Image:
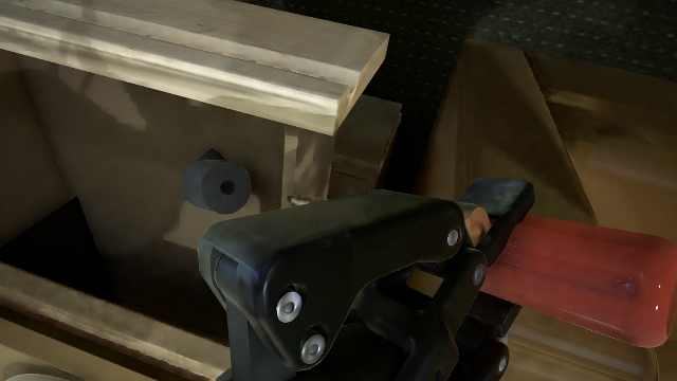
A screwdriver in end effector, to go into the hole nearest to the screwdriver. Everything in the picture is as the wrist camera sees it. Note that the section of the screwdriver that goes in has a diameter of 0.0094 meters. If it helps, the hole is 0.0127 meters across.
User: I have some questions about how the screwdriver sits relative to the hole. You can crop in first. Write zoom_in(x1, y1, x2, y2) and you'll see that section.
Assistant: zoom_in(180, 130, 320, 270)
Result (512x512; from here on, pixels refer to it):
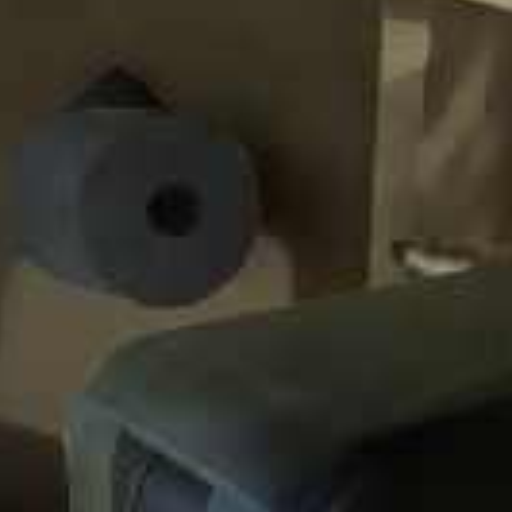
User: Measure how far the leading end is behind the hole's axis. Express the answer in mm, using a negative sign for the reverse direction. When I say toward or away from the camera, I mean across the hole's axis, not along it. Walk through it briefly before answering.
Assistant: Leading end at [391, 247], hole at [173, 210]
Gap along the axis ≈ 96.1 mm
Pushed straight in, it lands at [150, 206]
Its miss has a component of 23.6 px toward the viewer
Scale that way ≈ 4.15 px/mm
Offset = 23.6 / 4.15 = 5.7 mm
=> -5.7
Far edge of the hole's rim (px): [198, 214]
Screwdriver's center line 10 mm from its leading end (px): [424, 256]
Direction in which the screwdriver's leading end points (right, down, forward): [-0.66, -0.13, 0.74]
